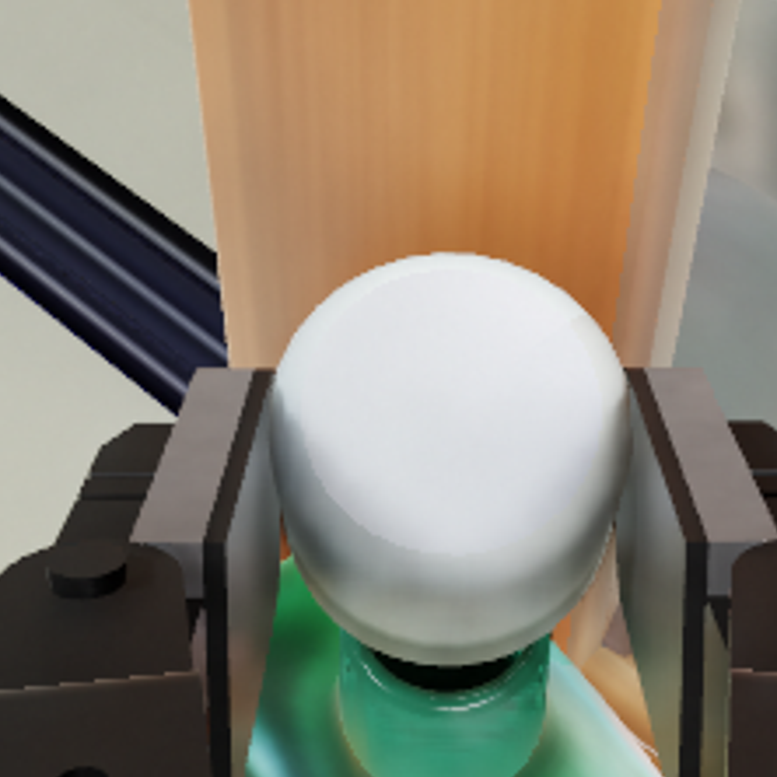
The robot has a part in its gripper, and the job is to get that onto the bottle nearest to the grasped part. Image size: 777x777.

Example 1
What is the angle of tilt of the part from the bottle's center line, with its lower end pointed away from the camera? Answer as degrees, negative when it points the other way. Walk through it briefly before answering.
If it were straight, the part would be seen about 31° from end-on
It's seen about 18° from end-on
Its top leans 31 - 18 = 13° nearer to the camera, so its lower end points further from the camera
So: +13
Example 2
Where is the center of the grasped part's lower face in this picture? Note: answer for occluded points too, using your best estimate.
(447, 498)
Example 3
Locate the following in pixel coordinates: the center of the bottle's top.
(446, 608)
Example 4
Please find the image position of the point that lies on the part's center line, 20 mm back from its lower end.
(450, 422)
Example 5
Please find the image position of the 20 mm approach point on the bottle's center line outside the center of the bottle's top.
(450, 506)
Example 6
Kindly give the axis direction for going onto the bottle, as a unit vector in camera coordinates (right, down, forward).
[-0.02, 0.70, 0.71]
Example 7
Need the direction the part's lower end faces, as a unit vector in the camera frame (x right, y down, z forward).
[-0.01, 0.52, 0.85]
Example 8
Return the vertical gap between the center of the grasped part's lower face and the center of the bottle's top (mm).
21.3 mm
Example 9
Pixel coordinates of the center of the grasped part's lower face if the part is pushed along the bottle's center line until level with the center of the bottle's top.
(443, 608)
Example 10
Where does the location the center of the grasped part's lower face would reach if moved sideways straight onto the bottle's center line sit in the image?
(450, 499)
